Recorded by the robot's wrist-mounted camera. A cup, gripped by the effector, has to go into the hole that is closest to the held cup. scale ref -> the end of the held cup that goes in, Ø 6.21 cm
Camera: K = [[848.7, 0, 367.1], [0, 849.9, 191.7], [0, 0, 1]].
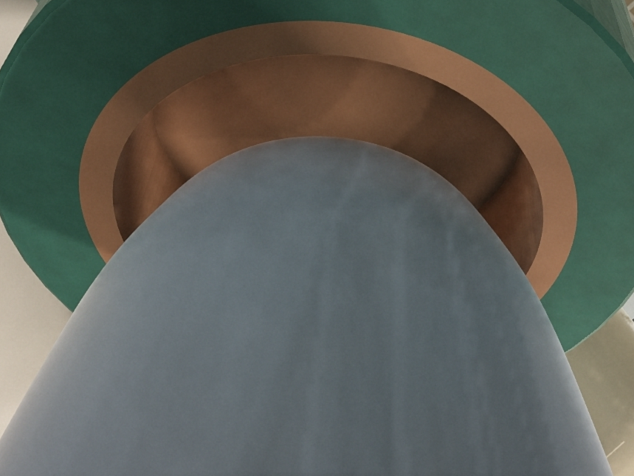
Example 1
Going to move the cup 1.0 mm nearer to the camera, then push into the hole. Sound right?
Not yet. Swing the cup's rear end 4° further from the camera, pivoting on its leading end. Then make that move, and guide it straight in.
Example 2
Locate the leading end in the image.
[323, 262]
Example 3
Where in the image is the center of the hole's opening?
[327, 231]
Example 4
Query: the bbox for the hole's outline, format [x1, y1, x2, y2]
[112, 54, 541, 355]
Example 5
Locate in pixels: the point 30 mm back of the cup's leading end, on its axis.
[311, 443]
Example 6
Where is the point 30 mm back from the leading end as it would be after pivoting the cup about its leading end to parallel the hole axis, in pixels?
[303, 451]
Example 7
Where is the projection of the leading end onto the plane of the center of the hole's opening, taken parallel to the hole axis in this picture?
[326, 235]
